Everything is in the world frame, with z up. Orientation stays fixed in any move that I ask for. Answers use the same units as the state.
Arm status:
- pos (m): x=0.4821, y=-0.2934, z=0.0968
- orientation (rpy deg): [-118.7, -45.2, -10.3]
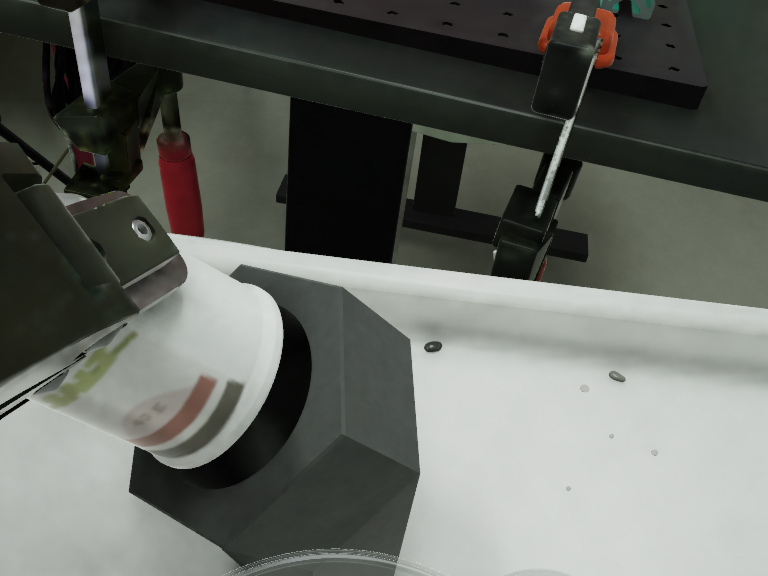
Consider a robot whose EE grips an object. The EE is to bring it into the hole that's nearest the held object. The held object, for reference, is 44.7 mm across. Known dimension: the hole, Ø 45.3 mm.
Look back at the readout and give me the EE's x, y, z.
x=0.4821, y=-0.2934, z=0.0968

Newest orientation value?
[-118.7, -45.2, -10.3]
